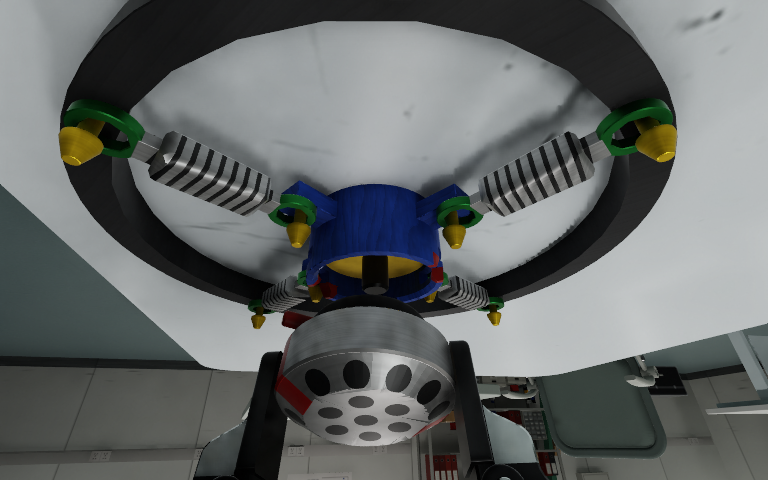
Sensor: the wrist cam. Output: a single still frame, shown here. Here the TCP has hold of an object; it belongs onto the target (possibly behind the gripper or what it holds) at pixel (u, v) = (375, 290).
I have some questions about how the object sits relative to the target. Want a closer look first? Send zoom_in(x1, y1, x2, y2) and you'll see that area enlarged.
zoom_in(260, 220, 490, 450)
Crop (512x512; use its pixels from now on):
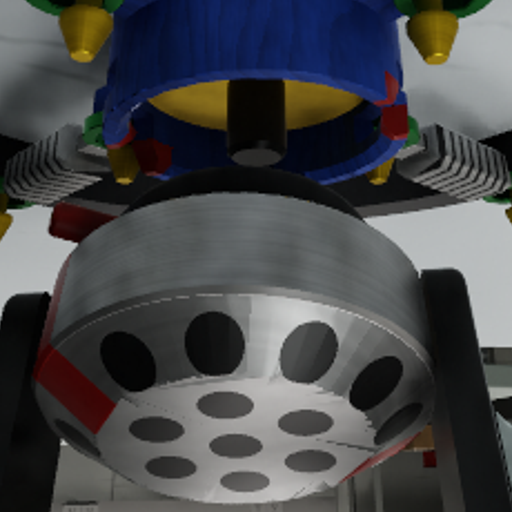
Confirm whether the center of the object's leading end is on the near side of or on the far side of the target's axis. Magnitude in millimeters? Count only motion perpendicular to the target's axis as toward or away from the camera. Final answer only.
0 mm
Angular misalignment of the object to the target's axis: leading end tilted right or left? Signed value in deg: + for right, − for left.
+1
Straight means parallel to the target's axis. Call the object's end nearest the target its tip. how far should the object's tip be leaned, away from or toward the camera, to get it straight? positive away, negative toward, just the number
-21°
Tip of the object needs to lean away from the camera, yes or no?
No
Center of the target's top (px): [256, 157]
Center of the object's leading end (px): [242, 250]
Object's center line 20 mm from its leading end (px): [239, 351]
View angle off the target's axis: 68°
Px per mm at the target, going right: 5.1
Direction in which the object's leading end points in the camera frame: [-0.01, -0.62, 0.78]
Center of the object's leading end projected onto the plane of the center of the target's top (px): [243, 157]
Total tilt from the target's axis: 21°
